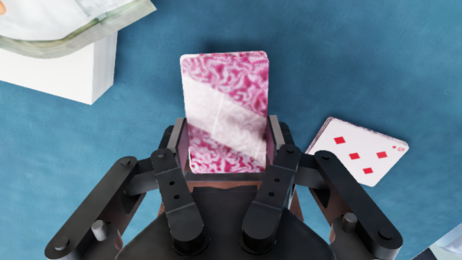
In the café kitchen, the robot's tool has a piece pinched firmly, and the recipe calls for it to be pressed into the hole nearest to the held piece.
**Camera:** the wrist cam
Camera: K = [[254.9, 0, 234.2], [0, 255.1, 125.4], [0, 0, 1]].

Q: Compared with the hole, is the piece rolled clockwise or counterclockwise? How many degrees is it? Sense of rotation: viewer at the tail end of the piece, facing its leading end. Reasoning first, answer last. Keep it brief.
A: Across its leading end, its midline runs from (193, 172) to (263, 170)
Matched to the hole, that would run from (193, 171) to (264, 170)
So it's rolled about 1° counterclockwise
Answer: 1° counterclockwise
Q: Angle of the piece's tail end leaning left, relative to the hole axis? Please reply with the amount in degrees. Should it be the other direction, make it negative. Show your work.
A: Leading end at (228, 171)
50 mm back along its center line: (226, 110)
If it were straight, that would be at (227, 115)
The difference has a component of 0.6 px left
At about 1.44 px/mm, that's 0.6 / 1.44 = 0.4 mm
Its tail end leans asin(0.4 / 50) = 0° that way
Answer: 0
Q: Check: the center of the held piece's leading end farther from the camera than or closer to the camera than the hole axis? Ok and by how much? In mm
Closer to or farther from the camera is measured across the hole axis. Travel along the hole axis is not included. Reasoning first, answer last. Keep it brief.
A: Leading end at (228, 171), hole at (225, 176)
Gap along the axis ≈ 1.9 mm
Pushed straight in, it lands at (228, 173)
Its miss has a component of 3.2 px farther from the camera
Scale that way ≈ 0.88 px/mm
Offset = 3.2 / 0.88 = 3.6 mm
Answer: 3.6 mm farther
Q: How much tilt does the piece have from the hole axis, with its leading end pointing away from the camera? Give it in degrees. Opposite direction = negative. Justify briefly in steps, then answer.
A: If it were straight, the piece would be seen about 48° from end-on
It's seen about 59° from end-on
Its tail end leans 59 - 48 = 11° farther from the camera, so its leading end points closer to the camera
Answer: -11
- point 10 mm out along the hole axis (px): (225, 166)
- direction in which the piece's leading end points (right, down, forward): [0.03, 0.93, 0.36]
